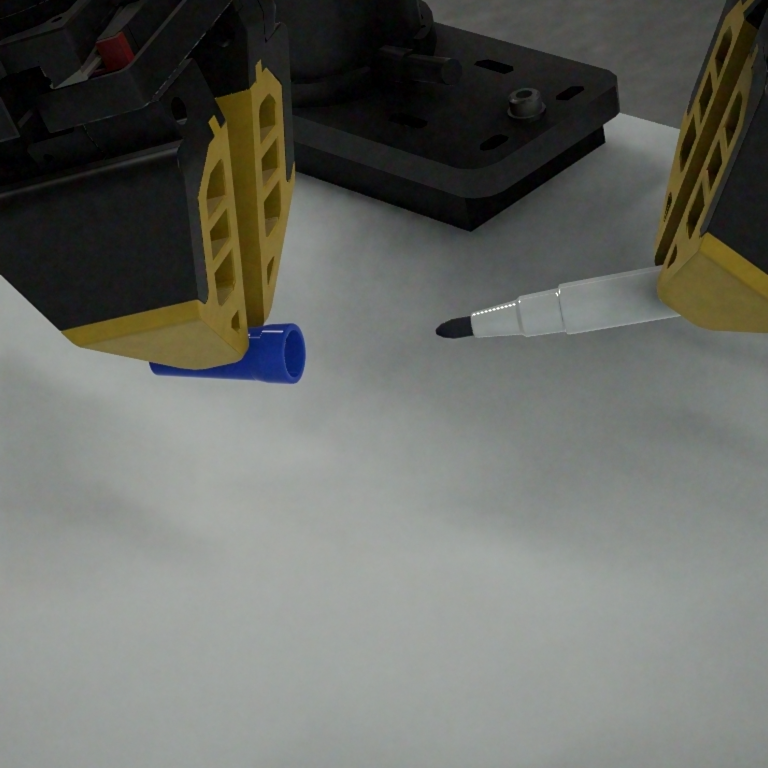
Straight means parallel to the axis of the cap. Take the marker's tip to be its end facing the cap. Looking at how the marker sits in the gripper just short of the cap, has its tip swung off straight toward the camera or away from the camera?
Its tip has swung 12° toward the camera.
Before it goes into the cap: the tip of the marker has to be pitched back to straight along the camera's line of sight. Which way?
Away from the lens
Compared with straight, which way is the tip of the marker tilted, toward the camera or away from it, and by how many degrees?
Toward the camera, 12°
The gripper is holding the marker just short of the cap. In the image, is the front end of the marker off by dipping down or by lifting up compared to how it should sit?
down
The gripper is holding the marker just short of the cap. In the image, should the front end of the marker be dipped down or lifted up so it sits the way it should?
up
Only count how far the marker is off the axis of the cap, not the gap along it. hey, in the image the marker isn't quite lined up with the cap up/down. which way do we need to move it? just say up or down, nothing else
down
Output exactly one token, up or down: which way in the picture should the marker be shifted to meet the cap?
down
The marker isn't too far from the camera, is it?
Yes, it is.
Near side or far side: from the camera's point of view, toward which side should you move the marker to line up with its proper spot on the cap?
Near side
